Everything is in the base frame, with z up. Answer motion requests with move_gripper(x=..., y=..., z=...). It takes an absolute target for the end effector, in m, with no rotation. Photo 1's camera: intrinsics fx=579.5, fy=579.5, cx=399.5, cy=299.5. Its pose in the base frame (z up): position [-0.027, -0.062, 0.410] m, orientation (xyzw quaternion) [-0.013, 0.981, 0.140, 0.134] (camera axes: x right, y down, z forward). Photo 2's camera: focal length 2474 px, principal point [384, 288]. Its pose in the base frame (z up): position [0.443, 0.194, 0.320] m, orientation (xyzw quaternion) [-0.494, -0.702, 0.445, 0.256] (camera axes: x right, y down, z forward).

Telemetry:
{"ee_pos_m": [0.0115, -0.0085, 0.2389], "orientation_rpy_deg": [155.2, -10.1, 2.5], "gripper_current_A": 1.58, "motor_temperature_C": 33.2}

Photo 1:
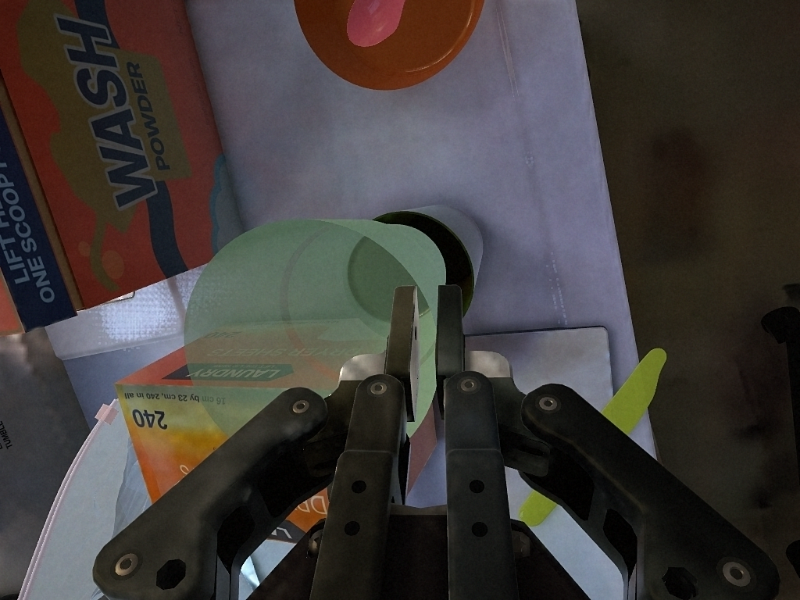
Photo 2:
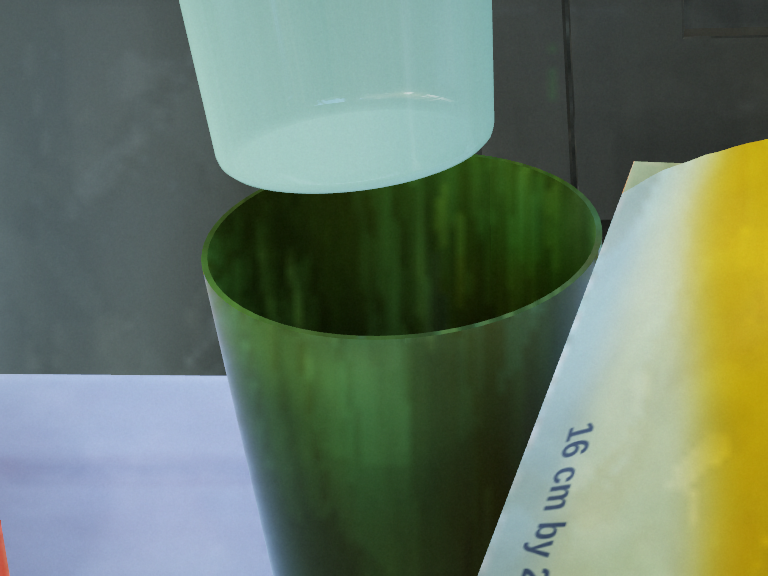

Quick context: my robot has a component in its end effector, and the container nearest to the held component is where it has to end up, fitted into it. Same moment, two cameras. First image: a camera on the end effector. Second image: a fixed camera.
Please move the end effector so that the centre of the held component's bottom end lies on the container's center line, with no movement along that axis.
move_gripper(x=0.0112, y=-0.0009, z=0.2389)
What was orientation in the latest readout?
[155.2, -10.1, 2.5]
